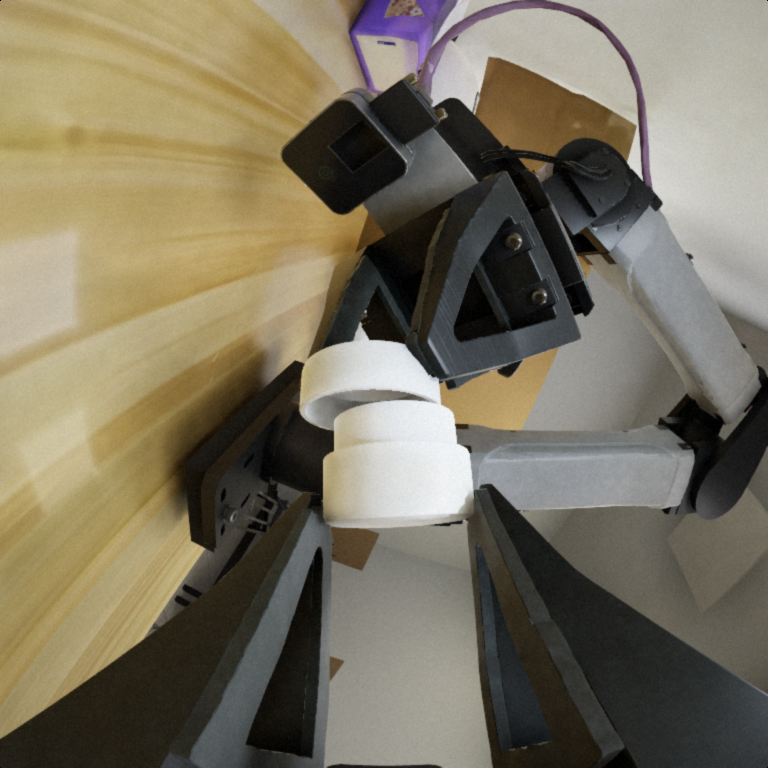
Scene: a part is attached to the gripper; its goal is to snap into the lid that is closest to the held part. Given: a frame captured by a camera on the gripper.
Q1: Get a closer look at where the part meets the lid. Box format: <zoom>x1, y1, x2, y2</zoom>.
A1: <zoom>210, 300, 520, 610</zoom>
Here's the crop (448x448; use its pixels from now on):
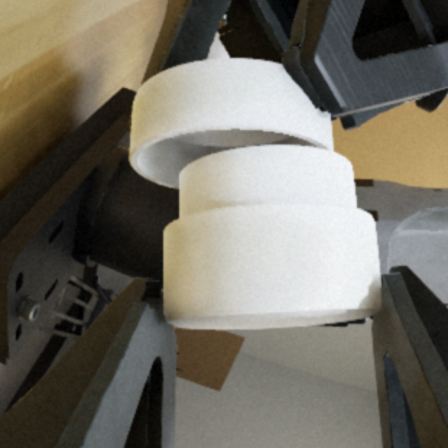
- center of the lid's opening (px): x=231, y=165
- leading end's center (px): x=266, y=177
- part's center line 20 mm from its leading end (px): x=272, y=297
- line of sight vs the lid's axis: 71°
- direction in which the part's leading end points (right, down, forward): [-0.05, -0.91, 0.41]
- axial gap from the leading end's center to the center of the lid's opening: 1.5 mm
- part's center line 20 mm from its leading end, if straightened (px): x=270, y=297
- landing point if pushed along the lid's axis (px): x=265, y=168
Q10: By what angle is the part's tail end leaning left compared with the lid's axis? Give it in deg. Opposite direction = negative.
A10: -1
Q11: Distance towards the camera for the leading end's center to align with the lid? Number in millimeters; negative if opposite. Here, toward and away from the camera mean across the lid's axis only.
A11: 1.9
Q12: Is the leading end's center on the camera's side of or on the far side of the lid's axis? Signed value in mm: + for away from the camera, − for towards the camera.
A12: 1.9
